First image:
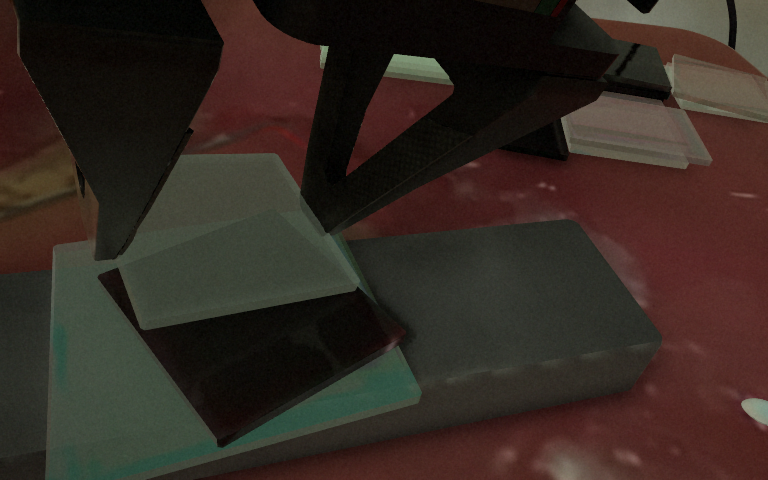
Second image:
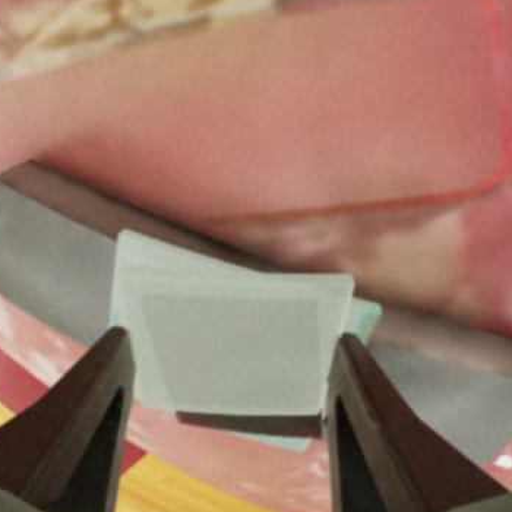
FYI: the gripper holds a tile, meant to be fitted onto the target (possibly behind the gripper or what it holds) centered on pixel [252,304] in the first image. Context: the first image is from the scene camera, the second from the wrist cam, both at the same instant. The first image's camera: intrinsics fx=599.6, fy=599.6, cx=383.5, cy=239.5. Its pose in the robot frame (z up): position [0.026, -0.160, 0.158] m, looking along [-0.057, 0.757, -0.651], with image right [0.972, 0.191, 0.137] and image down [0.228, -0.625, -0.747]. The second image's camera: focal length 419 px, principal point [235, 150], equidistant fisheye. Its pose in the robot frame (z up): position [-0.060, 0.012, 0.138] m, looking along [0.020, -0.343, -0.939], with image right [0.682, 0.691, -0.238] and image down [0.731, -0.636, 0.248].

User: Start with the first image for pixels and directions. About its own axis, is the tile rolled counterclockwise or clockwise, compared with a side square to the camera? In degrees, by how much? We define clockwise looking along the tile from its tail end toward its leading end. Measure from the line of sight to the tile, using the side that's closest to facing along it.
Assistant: Counterclockwise, 30°
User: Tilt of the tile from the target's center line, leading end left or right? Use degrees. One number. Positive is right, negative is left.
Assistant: -13
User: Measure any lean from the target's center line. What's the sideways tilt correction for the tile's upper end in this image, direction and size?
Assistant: Left, 13°
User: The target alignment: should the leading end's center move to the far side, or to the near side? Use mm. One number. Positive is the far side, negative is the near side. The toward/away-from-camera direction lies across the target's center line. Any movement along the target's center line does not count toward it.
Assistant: -17.9
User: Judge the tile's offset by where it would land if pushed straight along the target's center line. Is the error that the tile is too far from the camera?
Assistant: Yes
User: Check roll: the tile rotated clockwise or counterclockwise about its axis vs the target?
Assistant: Clockwise
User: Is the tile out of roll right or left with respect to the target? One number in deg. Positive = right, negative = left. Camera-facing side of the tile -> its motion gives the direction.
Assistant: -10
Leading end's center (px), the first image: [221, 229]
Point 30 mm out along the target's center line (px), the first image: [251, 204]
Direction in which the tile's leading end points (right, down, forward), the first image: [-0.36, 0.72, 0.59]
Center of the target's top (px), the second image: [236, 379]
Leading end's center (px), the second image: [232, 351]
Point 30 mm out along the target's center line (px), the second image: [207, 458]
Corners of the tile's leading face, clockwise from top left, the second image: [118, 263], [352, 273], [318, 406], [142, 399]
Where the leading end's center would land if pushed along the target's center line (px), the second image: [239, 331]
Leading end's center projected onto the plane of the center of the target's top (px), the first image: [222, 253]
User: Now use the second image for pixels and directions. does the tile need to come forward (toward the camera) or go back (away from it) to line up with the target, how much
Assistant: back, 18.7 mm
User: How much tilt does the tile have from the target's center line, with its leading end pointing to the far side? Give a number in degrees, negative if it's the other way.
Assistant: -3
